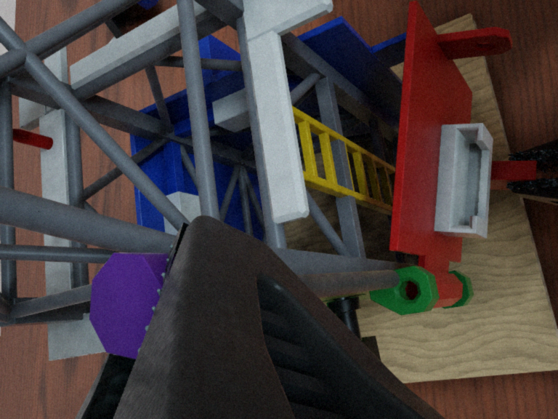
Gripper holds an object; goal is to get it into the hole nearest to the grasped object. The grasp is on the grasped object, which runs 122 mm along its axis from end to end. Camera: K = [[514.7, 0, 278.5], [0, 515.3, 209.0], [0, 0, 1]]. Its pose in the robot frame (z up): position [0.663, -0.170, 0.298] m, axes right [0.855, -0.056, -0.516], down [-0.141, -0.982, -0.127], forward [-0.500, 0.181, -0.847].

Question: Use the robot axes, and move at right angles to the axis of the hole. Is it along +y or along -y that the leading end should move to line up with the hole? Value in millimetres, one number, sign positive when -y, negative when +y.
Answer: 4.4
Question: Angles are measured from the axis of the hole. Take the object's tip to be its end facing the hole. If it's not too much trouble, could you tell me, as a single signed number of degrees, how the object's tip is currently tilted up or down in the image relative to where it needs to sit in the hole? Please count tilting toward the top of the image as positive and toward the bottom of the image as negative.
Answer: +3°
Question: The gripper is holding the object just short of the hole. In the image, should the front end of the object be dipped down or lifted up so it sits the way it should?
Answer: down
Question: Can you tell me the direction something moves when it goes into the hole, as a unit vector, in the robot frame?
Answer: [0.00, 0.00, -1.00]
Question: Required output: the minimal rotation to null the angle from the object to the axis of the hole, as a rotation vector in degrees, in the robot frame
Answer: [-3, 1, 0]
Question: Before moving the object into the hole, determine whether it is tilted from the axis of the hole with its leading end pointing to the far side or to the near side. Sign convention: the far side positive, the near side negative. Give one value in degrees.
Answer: 0
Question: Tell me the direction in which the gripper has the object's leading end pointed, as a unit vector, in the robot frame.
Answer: [0.01, 0.04, -1.00]
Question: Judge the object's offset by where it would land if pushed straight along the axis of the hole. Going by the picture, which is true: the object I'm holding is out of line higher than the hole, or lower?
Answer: higher
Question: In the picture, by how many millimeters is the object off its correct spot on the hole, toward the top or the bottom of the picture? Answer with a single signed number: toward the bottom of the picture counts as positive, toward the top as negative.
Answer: -4.2 mm
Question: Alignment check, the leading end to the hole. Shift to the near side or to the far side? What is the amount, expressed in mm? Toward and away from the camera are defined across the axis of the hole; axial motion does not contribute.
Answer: 2.6 mm to the near side
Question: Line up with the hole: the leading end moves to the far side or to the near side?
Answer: Near side
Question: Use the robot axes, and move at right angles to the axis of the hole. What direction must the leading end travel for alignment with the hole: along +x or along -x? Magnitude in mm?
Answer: 2.3 mm +x
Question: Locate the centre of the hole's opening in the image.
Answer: [407, 290]
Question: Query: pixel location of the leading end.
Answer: [396, 278]
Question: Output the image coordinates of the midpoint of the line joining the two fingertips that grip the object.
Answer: [182, 287]
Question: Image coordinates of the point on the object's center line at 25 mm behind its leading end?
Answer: [369, 280]
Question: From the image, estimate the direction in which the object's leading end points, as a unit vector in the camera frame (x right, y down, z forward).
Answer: [0.52, 0.08, 0.85]
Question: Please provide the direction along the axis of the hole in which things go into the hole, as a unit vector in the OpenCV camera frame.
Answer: [0.52, 0.13, 0.85]
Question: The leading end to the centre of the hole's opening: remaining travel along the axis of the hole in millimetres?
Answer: 3.0 mm
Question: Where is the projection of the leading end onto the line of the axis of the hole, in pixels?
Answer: [404, 290]
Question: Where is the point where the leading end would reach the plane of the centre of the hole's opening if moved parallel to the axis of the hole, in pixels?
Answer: [399, 278]
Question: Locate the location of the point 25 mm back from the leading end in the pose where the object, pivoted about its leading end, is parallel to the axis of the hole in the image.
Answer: [370, 277]
